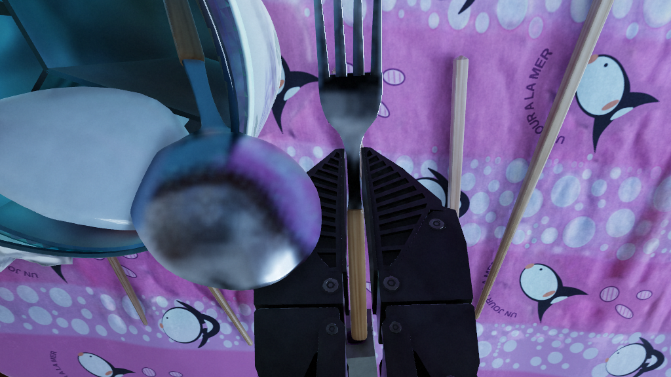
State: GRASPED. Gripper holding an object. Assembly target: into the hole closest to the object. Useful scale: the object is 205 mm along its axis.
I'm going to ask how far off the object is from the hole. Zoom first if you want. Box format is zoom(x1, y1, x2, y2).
zoom(310, 270, 410, 370)
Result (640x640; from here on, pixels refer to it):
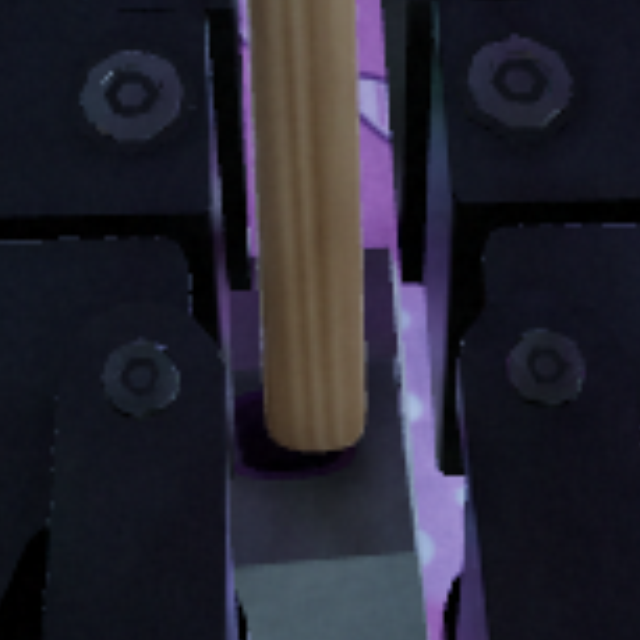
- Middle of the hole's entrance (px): (288, 432)
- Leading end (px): (315, 430)
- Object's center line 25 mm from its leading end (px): (310, 277)
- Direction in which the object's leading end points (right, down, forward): [0.06, 0.84, 0.54]

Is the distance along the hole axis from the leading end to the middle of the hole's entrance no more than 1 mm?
Yes
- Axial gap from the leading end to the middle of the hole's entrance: 0.05 cm
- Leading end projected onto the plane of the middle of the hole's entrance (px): (316, 433)

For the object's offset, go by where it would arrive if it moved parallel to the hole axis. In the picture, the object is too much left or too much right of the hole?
Too much right

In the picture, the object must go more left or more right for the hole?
More left

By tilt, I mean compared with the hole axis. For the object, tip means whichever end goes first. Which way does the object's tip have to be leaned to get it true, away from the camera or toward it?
Away

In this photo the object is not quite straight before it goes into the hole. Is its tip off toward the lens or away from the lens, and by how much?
Toward the lens, 5°

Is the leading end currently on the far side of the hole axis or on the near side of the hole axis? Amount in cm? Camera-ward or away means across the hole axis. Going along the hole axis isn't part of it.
0.06 cm to the near side

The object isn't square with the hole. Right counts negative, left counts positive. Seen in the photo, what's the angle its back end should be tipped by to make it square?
4°

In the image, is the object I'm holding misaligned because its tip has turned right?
No
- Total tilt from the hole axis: 6 degrees
